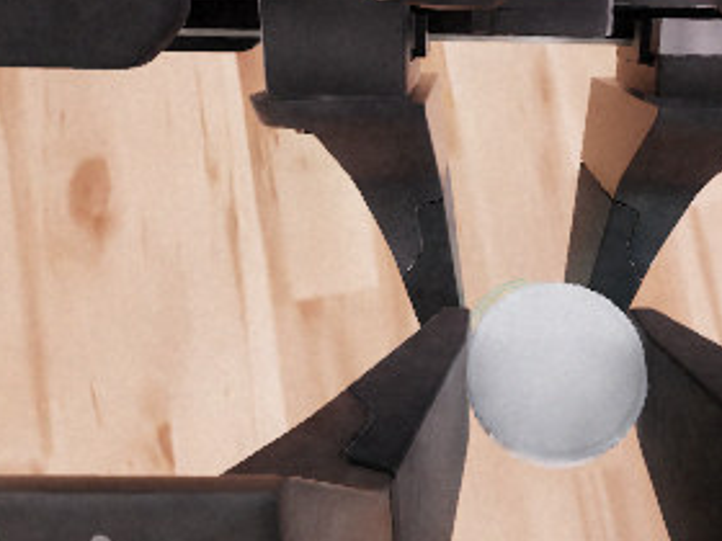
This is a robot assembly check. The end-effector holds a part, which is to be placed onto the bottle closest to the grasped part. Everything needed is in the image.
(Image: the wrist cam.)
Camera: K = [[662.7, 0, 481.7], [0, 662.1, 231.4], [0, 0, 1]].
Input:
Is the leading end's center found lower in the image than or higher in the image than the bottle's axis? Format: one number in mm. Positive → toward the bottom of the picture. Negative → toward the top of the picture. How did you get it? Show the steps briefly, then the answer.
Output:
Leading end at (552, 377), bottle at (537, 349)
Gap along the axis ≈ 8.7 mm
Pushed straight on, it lands at (544, 374)
Its miss has a component of 24.8 px toward the bottom of the picture
Scale that way ≈ 6.2 px/mm
Offset = 24.8 / 6.2 = 4.0 mm
Answer: 4.0

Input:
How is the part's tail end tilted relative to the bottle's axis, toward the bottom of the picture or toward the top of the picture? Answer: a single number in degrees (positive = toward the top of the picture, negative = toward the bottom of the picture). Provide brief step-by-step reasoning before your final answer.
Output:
Leading end at (552, 377)
10 mm back along its center line: (558, 360)
If it were straight, that would be at (564, 381)
The difference has a component of 21.0 px toward the top of the picture
At about 7.47 px/mm, that's 21.0 / 7.47 = 2.8 mm
Its tail end leans asin(2.8 / 10) = 16° that way, so its leading end points toward the bottom of the picture
Answer: 16

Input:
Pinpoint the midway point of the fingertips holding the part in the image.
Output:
(547, 341)

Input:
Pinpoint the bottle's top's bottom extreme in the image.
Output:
(538, 421)

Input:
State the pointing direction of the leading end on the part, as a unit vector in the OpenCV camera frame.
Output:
[0.03, 0.43, 0.90]

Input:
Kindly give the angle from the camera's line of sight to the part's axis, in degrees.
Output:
14°
